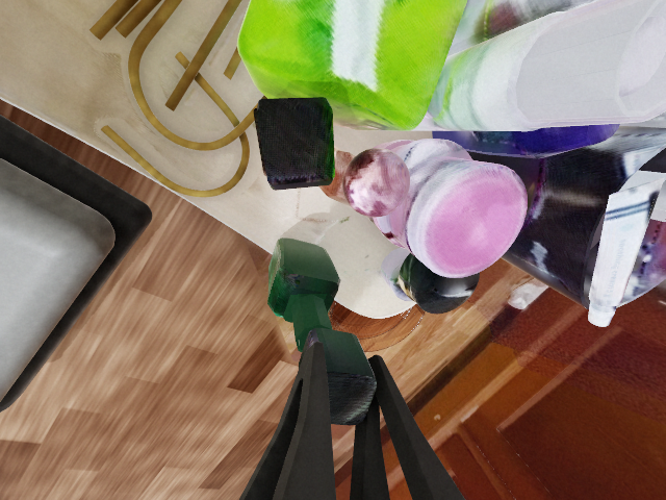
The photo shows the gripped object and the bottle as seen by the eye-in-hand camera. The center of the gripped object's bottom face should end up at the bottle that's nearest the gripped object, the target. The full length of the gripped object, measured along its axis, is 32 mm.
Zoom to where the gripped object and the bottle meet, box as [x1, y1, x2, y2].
[220, 290, 380, 450]
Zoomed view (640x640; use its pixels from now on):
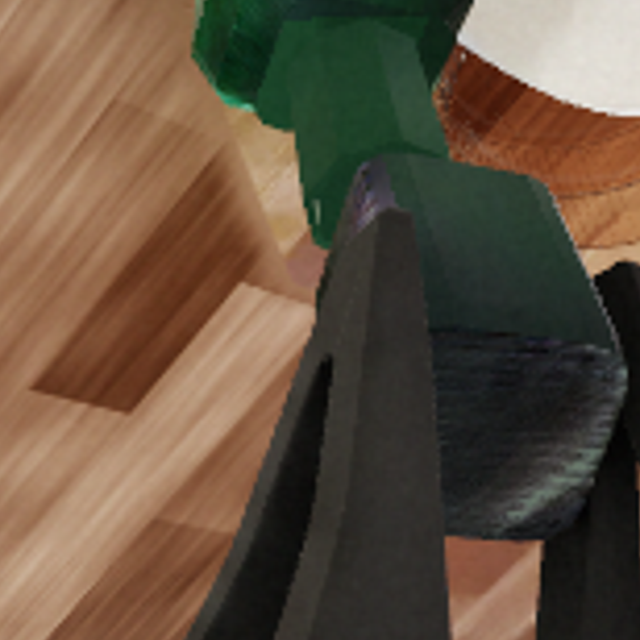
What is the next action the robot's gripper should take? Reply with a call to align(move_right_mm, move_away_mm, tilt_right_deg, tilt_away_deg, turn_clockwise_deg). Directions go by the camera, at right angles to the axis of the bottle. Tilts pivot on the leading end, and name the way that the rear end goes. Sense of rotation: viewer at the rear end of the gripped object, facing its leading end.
align(-5.6, -2.6, 0, 13, 0)
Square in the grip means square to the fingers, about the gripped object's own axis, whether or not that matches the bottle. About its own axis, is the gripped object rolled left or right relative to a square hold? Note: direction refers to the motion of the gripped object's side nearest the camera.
Left
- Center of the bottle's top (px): [383, 203]
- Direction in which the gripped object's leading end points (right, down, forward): [-0.20, -0.22, 0.96]
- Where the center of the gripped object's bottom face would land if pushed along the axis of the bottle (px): [422, 204]
